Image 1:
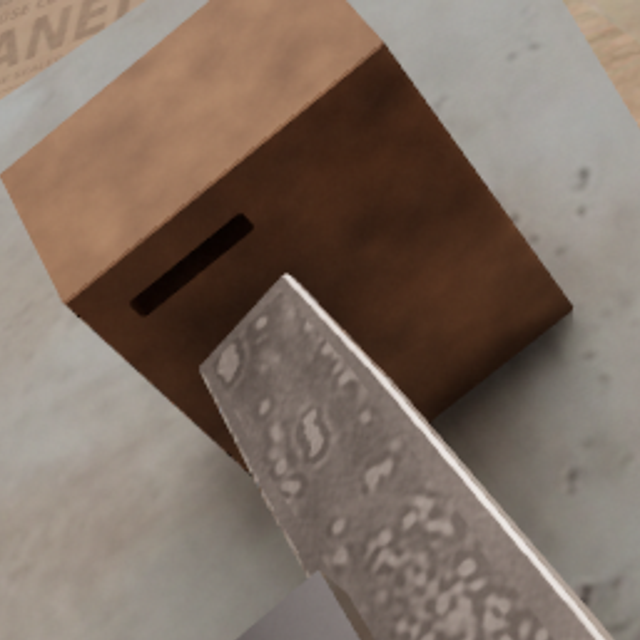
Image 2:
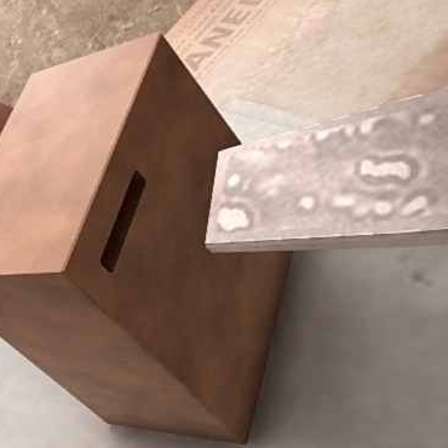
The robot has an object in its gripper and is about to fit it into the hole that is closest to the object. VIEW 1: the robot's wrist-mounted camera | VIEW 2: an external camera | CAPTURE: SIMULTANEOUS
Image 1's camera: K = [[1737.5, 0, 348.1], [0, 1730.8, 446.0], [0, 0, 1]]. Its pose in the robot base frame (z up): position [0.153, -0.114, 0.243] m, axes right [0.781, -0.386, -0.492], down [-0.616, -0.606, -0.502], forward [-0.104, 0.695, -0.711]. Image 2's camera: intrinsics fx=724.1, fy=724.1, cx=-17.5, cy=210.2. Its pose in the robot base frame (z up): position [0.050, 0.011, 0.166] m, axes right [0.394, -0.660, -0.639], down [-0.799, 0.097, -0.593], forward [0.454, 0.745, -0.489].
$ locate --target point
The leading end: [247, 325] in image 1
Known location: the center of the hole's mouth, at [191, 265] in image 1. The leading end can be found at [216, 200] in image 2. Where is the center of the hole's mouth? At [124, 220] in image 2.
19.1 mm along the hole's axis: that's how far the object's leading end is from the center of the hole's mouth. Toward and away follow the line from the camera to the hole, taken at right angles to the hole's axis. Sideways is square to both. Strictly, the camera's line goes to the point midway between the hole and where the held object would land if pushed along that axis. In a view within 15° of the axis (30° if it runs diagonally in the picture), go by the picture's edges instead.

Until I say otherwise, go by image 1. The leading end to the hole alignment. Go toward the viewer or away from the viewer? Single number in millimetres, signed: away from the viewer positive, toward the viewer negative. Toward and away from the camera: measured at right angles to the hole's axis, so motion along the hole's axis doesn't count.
0.2
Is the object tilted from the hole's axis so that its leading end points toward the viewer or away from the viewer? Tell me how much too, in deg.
1 deg away
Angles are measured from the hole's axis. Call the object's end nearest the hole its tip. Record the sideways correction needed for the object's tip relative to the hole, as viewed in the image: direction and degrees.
Right, 2°
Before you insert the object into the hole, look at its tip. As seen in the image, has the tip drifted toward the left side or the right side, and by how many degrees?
The left side, 2 degrees
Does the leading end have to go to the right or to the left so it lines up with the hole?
Left
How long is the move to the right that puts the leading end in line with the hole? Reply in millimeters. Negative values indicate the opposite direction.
-2.4
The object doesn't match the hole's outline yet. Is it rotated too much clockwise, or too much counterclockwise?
It's rotated too much counterclockwise.
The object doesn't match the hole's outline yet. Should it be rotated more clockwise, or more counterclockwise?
It should be rotated more clockwise.
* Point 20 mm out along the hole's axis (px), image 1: [235, 338]
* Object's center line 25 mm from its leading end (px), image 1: [315, 421]
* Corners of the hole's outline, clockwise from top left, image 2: [135, 168], [146, 181], [111, 275], [99, 262]
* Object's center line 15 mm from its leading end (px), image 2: [300, 186]
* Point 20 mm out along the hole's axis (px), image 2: [216, 210]
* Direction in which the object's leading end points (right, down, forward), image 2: [-0.67, 0.14, 0.73]
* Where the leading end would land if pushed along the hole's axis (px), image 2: [128, 210]
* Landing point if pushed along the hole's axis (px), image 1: [204, 256]
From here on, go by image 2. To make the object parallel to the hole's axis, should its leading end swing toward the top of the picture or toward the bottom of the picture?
Up
